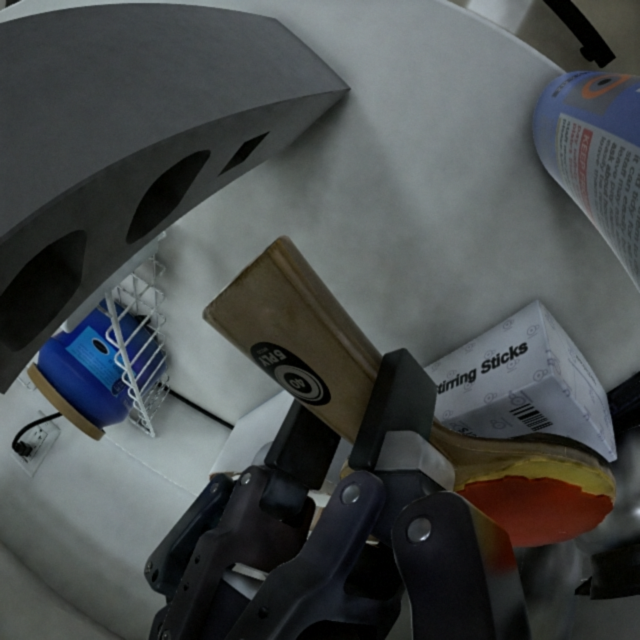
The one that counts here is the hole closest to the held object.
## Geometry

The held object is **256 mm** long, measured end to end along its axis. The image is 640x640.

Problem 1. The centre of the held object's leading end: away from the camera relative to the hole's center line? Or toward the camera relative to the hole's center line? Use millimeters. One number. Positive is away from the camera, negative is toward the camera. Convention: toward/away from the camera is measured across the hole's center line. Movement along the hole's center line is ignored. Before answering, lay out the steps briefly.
Leading end at [237, 273], hole at [165, 198]
Gap along the axis ≈ 28.7 mm
Pushed straight in, it lands at [164, 200]
Its miss has a component of 0.4 px away from the camera
Scale that way ≈ 0.95 px/mm
Offset = 0.4 / 0.95 = 0.4 mm
Final answer: +0.4

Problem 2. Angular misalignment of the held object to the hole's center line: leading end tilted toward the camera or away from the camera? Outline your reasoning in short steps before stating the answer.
If it were straight, the held object would be seen about 94° from end-on
It's seen about 91° from end-on
Its back end leans 94 - 91 = 3° toward the camera, so its leading end points away from the camera
Final answer: away

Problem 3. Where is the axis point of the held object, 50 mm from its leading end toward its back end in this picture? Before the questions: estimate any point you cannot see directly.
[350, 392]

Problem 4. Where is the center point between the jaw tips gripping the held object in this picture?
[367, 382]
